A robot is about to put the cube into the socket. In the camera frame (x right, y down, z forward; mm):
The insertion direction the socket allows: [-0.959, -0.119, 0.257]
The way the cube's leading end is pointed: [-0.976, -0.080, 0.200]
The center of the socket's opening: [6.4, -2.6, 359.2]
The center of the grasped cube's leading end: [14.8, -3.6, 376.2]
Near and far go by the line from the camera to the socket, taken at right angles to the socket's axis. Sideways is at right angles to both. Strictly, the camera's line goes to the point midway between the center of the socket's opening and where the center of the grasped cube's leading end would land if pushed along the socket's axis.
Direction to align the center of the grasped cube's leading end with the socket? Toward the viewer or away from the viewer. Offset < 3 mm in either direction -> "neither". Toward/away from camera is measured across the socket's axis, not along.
toward

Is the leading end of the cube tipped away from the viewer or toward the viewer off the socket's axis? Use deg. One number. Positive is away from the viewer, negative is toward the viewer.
-3

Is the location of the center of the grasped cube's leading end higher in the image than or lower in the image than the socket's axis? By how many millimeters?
2 mm higher

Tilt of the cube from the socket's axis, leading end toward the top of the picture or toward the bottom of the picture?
down
